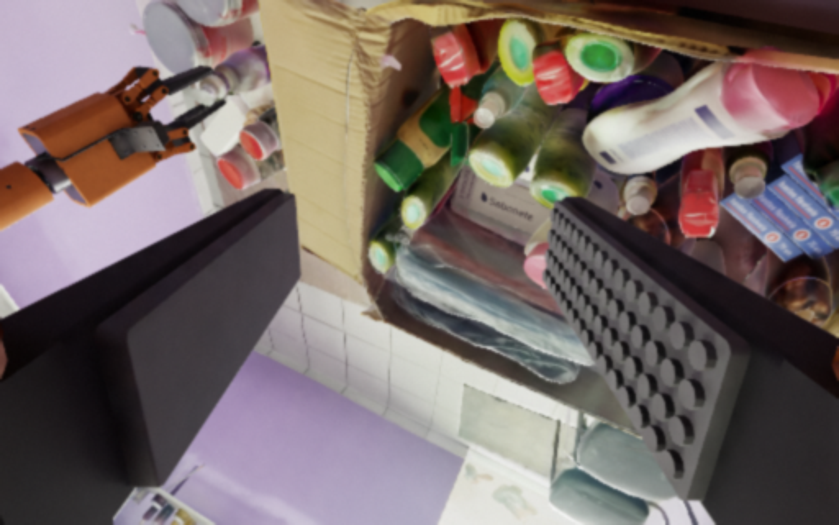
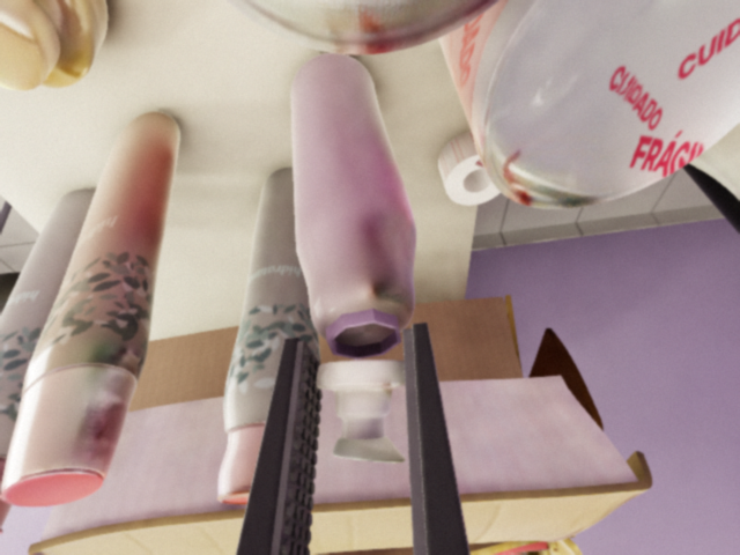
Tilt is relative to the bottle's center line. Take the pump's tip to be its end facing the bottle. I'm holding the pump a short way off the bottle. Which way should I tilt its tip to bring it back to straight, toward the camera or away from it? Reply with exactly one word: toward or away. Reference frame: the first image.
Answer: toward
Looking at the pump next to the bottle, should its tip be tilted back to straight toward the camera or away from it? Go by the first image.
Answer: Its tip should be tilted back toward the camera.
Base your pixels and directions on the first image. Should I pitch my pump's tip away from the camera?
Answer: No.
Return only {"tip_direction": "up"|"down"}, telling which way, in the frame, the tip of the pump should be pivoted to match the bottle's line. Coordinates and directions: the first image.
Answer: {"tip_direction": "down"}
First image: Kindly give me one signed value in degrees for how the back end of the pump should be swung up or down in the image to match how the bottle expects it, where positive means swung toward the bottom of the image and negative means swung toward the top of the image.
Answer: -14°
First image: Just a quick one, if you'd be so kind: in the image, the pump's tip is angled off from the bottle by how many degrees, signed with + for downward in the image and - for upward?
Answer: -14°
